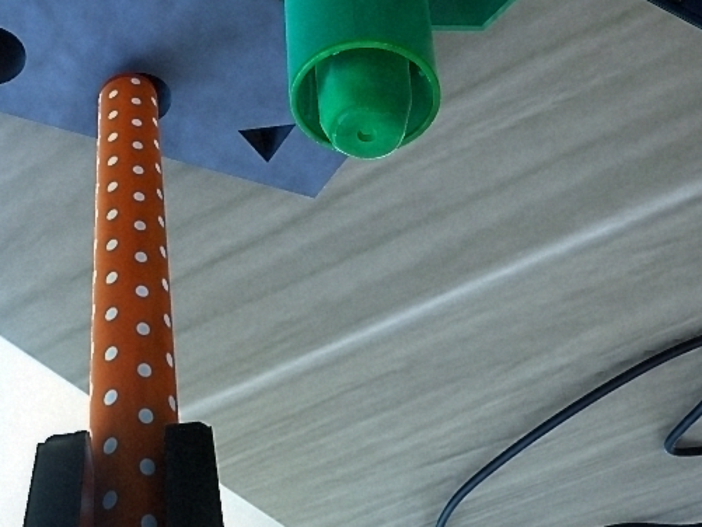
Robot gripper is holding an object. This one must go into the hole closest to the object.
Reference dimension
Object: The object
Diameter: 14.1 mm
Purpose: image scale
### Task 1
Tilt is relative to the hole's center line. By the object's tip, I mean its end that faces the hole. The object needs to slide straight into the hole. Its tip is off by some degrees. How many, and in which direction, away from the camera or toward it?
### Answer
4 degrees, away from the camera.

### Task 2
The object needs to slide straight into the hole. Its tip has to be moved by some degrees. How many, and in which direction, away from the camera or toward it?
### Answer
4 degrees, toward the camera.

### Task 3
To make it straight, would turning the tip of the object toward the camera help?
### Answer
Yes

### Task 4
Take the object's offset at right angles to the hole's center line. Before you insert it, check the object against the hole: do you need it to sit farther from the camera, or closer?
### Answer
Farther

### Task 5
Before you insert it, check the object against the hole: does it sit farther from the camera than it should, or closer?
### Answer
Closer

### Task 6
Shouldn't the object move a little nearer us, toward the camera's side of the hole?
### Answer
No

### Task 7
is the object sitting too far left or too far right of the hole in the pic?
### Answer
too far left

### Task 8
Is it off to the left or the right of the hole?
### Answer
left
